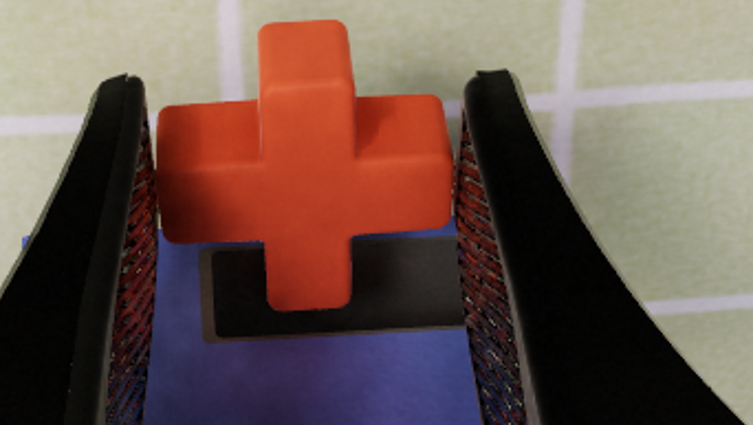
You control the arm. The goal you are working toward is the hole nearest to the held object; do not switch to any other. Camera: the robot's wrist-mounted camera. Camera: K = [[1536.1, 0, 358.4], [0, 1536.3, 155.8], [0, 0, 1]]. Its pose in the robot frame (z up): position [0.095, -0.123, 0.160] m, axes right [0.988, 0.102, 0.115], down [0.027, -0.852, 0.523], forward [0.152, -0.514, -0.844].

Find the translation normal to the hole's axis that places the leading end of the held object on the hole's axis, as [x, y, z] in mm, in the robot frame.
[5.4, 0.3, 0.7]
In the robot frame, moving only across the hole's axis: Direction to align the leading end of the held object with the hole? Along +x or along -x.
+x
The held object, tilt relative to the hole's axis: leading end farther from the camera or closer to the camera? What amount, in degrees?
closer, 8 degrees
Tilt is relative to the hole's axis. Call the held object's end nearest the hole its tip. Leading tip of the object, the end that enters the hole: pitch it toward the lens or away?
Away
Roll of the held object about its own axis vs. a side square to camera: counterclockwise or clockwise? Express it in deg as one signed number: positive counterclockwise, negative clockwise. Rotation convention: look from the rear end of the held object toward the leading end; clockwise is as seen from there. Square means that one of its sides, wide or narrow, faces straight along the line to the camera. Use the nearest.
3
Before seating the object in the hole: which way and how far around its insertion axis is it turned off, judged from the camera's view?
clockwise 2°
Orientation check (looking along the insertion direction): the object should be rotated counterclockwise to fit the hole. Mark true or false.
True
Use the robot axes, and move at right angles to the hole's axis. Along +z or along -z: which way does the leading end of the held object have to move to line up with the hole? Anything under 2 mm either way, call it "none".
none
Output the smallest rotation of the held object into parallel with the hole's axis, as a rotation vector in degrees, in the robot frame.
[8, 1, -1]
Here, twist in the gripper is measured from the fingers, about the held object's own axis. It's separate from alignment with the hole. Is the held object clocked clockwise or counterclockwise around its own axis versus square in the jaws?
counterclockwise
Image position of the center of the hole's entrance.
(352, 286)
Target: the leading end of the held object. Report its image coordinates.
(307, 277)
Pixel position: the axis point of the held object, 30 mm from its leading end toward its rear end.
(305, 74)
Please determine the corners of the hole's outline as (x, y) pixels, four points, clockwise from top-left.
(210, 251), (480, 238), (498, 323), (215, 338)
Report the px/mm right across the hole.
8.4
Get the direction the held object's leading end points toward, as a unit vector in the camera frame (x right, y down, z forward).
[-0.02, 0.77, 0.64]
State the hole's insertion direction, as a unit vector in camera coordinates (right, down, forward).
[-0.05, 0.68, 0.73]
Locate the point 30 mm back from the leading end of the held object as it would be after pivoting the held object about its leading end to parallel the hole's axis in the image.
(314, 99)
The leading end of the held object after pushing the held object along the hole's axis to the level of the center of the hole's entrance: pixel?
(306, 284)
